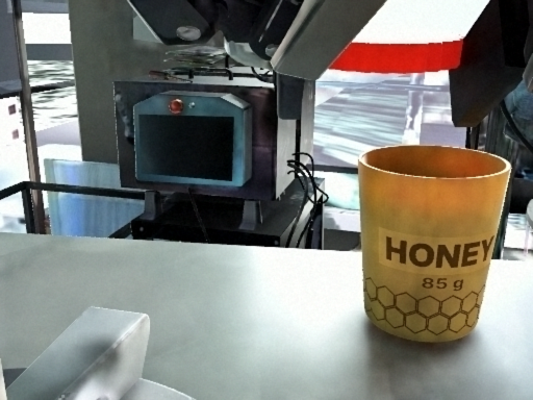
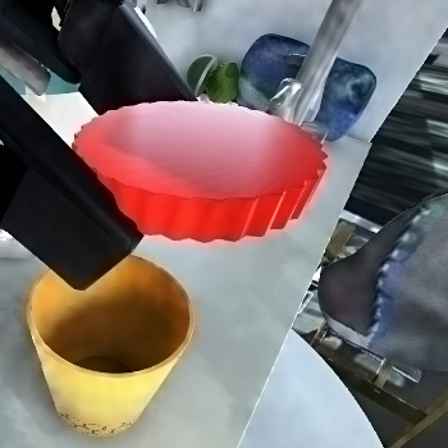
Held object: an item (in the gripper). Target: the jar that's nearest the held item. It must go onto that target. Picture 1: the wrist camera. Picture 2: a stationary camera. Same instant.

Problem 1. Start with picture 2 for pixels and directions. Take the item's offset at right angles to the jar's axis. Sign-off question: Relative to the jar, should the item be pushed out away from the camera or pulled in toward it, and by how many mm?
In toward the camera, 15.5 mm
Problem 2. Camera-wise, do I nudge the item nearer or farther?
nearer
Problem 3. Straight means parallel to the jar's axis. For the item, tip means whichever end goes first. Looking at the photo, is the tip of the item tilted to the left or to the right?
To the right.
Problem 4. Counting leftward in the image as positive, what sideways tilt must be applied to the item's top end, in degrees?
-5.1°
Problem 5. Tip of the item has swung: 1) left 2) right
2
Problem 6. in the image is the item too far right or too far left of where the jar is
too far right
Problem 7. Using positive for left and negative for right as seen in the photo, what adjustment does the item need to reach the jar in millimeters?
+11.5 mm
